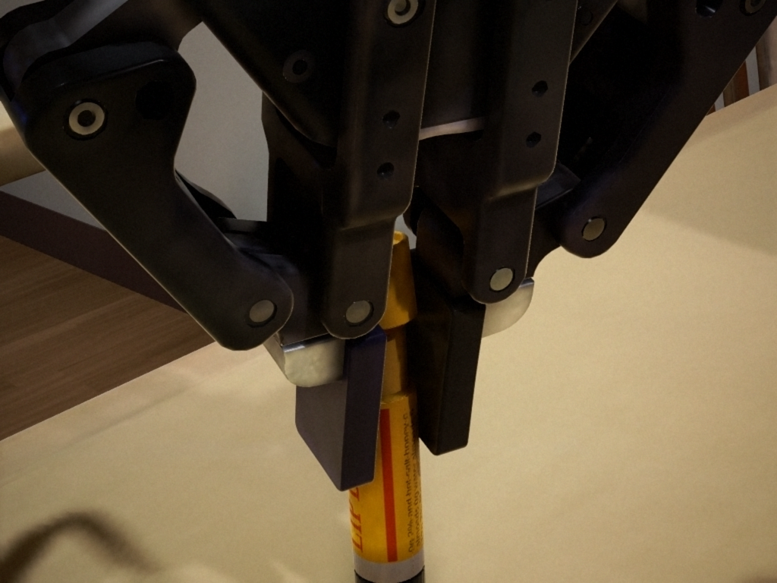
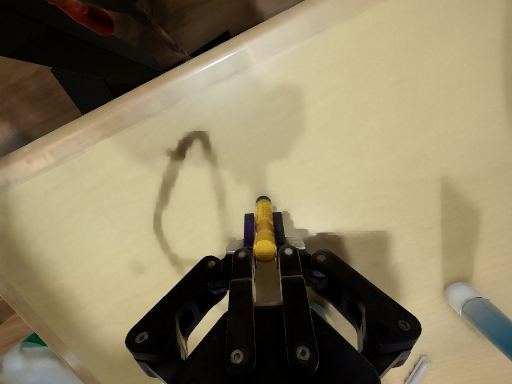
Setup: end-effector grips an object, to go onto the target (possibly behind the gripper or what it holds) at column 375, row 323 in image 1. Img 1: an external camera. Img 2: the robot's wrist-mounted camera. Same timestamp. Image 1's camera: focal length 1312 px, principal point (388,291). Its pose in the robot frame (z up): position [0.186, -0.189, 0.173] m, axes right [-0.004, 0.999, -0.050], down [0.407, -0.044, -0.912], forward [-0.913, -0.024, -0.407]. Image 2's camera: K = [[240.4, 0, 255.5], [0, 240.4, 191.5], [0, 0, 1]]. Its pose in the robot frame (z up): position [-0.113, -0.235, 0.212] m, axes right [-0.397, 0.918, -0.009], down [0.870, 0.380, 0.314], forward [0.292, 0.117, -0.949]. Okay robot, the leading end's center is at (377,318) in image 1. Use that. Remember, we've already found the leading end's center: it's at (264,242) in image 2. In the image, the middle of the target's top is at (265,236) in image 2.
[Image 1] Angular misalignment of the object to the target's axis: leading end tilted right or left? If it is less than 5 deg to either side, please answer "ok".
ok

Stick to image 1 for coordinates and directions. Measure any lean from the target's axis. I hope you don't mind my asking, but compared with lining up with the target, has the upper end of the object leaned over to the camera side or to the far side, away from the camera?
Far side

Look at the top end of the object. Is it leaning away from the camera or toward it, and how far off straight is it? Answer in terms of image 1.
Away from the camera, 8 degrees

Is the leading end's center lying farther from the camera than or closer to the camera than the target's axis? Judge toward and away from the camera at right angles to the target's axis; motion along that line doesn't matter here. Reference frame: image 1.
closer

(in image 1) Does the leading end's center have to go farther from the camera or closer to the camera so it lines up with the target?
farther
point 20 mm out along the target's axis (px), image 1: (369,226)
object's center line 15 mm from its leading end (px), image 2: (264,251)
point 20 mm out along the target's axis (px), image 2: (266,253)
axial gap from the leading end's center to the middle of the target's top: 2.4 mm
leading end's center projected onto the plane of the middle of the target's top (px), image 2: (264,240)
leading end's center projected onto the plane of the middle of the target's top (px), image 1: (378,330)
